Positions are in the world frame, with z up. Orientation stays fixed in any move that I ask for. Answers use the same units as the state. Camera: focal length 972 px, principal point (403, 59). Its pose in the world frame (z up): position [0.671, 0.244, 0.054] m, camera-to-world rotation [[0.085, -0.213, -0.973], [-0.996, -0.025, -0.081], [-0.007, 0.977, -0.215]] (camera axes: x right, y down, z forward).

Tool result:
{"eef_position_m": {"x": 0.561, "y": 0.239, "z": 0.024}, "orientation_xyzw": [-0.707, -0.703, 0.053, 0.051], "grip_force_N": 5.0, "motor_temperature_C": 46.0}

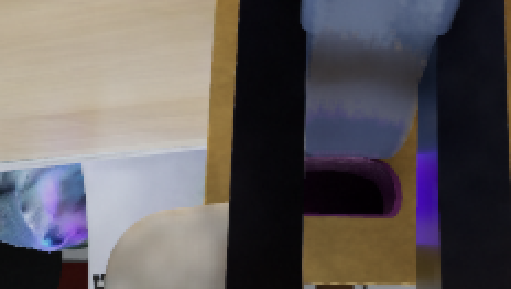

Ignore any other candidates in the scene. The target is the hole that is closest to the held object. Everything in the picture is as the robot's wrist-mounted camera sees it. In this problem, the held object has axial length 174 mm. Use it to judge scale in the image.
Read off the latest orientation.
[-0.707, -0.703, 0.053, 0.051]
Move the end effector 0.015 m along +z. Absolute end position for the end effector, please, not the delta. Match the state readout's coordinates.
{"x": 0.561, "y": 0.239, "z": 0.039}
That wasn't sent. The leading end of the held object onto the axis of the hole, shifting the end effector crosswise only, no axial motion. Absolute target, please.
{"x": 0.561, "y": 0.242, "z": 0.030}
